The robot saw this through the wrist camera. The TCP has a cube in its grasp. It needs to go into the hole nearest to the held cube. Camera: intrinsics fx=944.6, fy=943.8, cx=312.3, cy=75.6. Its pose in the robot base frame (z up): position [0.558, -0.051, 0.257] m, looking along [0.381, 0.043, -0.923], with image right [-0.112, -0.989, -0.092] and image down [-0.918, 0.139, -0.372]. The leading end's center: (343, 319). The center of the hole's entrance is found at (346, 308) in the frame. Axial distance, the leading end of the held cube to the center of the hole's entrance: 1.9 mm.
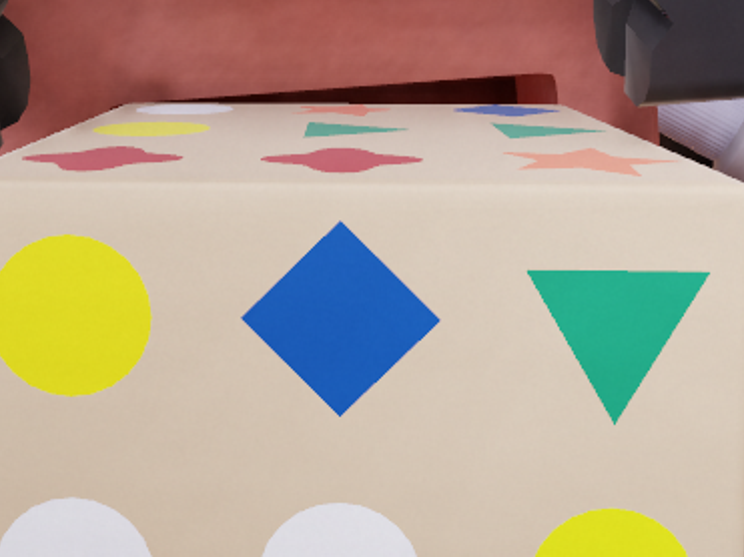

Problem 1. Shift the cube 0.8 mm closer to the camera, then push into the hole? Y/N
No. Roll the cube 4° counterclockwise, as seen from its tail end. Then make that move, and slide it straight in.
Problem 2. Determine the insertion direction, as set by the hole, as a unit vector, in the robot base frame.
[0.44, 0.00, -0.90]
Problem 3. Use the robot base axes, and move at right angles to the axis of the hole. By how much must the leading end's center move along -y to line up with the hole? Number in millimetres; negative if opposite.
0.5
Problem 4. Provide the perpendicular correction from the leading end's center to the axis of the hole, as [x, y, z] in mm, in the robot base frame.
[0.7, -0.5, 0.3]
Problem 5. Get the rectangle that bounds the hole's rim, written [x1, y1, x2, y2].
[106, 71, 582, 534]
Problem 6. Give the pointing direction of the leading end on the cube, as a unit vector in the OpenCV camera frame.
[0.04, -0.07, 1.00]
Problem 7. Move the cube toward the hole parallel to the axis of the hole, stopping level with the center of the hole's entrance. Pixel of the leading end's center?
(343, 314)
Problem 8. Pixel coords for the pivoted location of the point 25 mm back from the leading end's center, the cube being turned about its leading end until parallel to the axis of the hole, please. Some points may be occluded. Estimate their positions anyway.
(342, 399)
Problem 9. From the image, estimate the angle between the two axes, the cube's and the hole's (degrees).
0
